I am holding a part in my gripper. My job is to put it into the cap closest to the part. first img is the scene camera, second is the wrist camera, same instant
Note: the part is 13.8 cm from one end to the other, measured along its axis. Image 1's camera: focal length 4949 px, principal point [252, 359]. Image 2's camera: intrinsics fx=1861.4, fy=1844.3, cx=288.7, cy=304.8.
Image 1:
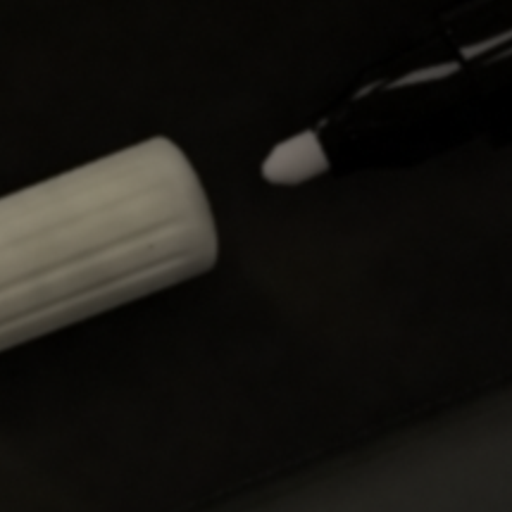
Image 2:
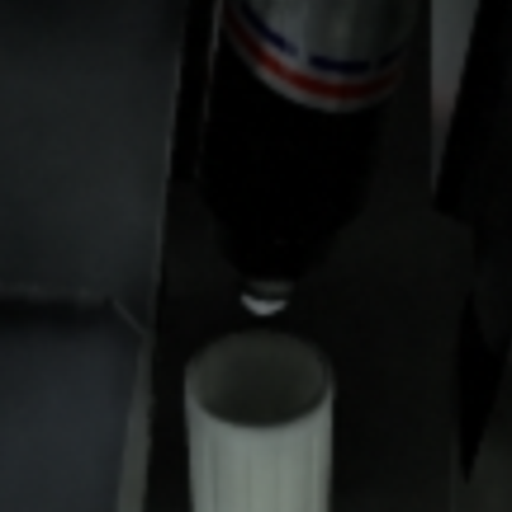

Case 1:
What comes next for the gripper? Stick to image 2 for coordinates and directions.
Swing the part's tail end 5° left and 15° away from the camera, pivoting on its leading end. Then guide it straight in.
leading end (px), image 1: [262, 176]
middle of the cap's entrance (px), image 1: [185, 203]
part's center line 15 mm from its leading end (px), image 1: [403, 109]
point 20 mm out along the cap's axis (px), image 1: [367, 131]
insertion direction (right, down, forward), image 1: [-0.88, 0.35, -0.33]
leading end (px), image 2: [262, 308]
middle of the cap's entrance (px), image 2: [259, 373]
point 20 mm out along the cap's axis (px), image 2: [256, 206]
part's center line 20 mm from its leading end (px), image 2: [282, 175]
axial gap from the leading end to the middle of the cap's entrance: 0.008 m
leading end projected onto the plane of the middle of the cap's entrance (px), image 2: [263, 373]
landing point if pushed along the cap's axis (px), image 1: [187, 206]
